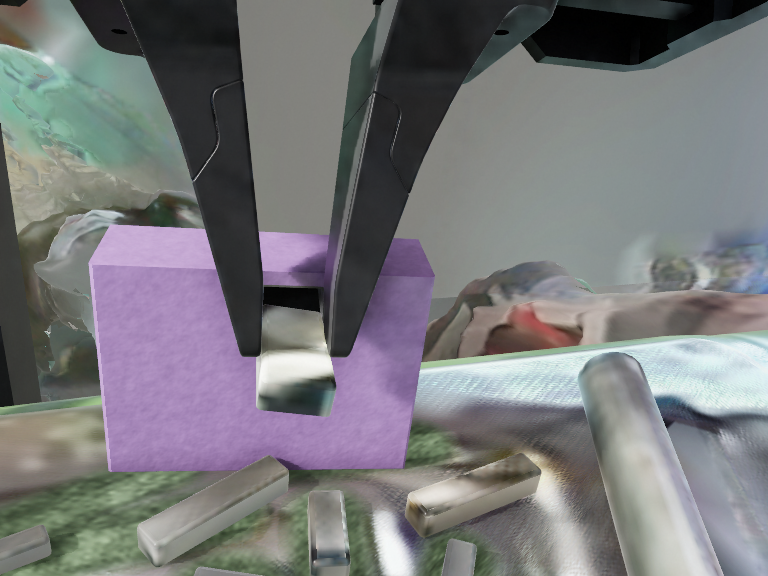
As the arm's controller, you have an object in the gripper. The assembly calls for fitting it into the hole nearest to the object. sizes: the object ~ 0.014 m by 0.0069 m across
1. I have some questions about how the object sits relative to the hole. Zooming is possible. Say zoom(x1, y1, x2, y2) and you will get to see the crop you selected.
zoom(120, 220, 340, 440)
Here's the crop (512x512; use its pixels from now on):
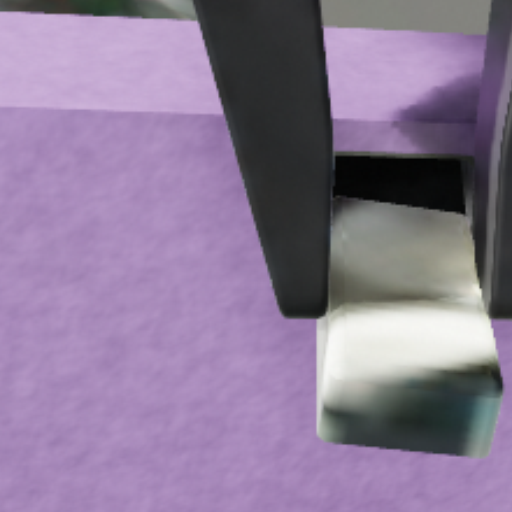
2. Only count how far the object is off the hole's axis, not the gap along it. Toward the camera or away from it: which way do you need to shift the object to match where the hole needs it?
Away
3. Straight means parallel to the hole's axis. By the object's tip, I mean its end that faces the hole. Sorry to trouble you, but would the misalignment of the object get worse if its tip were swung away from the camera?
Yes
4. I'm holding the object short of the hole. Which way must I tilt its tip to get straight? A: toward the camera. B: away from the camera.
A
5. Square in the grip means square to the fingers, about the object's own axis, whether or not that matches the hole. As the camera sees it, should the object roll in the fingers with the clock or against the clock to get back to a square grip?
against the clock
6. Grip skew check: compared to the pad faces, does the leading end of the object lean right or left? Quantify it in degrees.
1° right
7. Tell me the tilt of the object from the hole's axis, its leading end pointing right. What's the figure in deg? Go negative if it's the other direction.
-2
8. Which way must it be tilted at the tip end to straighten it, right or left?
right
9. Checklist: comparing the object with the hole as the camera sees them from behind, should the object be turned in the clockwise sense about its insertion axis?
No
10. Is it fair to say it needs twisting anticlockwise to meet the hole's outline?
Yes
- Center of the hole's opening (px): (389, 200)
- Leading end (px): (394, 232)
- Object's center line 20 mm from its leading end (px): (404, 332)
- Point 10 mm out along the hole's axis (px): (390, 249)
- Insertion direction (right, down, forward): [-0.14, -0.46, 0.88]
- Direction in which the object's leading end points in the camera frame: [-0.17, -0.39, 0.91]
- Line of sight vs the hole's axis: 29°
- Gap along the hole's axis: 0.0092 m
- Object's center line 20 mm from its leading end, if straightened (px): (397, 348)
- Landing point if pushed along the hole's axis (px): (392, 187)
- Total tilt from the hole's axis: 5°
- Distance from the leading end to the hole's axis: 0.0015 m
